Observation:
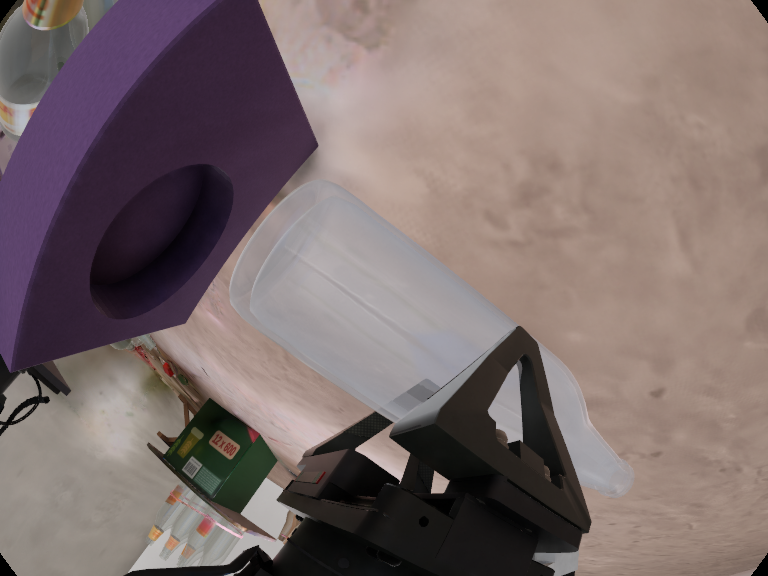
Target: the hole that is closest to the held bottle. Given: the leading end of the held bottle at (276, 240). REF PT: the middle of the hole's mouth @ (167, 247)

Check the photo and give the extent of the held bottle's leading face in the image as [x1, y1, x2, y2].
[226, 178, 321, 300]

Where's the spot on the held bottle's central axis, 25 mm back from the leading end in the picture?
(320, 273)

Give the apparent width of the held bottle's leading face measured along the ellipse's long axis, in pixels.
150

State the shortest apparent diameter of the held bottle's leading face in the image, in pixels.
40

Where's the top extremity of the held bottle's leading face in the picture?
(322, 186)

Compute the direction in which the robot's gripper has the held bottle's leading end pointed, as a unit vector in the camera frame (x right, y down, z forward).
[-0.80, -0.59, -0.09]

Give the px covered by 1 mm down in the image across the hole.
2.5

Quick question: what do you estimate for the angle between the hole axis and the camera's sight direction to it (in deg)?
59

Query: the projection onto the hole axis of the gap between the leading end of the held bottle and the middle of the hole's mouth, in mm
26

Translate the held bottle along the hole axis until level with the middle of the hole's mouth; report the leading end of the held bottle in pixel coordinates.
(237, 206)

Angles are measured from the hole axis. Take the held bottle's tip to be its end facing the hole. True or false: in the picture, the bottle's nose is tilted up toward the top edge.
False

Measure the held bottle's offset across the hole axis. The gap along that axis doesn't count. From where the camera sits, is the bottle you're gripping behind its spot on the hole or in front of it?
Behind

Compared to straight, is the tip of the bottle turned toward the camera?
Yes

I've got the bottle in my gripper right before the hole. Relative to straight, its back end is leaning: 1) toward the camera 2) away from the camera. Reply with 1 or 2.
2
